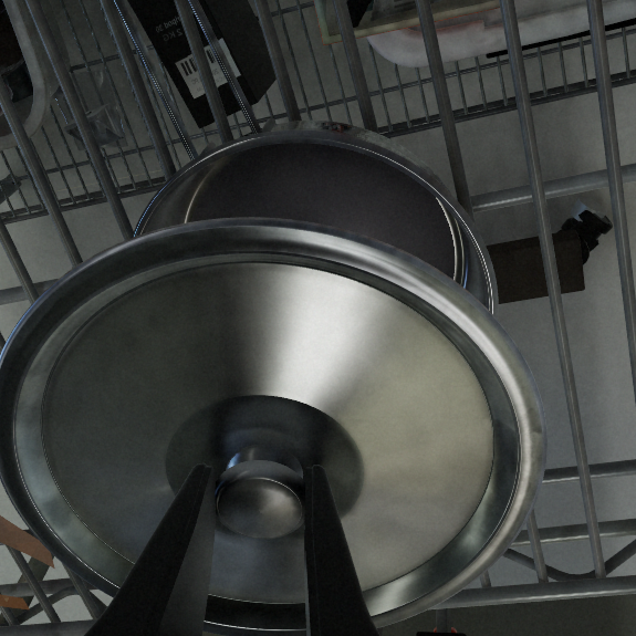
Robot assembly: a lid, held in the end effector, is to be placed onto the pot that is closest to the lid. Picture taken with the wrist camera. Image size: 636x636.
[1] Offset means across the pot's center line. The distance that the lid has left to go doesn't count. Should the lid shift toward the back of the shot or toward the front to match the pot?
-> Toward the back

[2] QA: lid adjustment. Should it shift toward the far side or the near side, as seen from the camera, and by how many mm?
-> Far side, 9 mm

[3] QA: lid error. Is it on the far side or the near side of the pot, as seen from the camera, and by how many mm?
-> Near side, 9 mm

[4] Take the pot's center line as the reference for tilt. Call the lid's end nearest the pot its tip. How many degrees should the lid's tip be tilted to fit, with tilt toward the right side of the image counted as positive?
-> 6°

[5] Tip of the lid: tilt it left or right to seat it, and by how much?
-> Right by 6°

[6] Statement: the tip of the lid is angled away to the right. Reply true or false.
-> false
